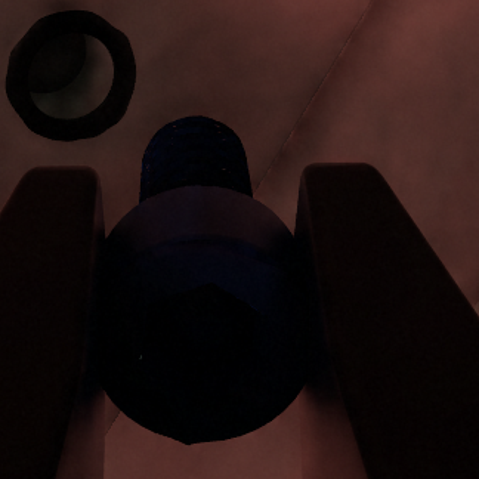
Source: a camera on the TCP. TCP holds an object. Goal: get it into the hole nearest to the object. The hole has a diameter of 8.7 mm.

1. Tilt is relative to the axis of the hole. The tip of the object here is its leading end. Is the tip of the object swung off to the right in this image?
Yes.
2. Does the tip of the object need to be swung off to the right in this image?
No.
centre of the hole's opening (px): (72, 77)
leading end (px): (194, 163)
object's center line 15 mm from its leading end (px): (198, 244)
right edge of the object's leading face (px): (247, 163)
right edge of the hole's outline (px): (116, 72)
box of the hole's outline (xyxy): [28, 33, 115, 121]
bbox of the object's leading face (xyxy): [142, 113, 246, 211]
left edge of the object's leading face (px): (142, 163)
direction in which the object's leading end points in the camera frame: [-0.01, -0.27, 0.96]
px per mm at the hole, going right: 10.1
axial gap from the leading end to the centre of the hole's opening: 0.0254 m
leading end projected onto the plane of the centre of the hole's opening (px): (97, 78)
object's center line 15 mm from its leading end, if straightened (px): (279, 236)
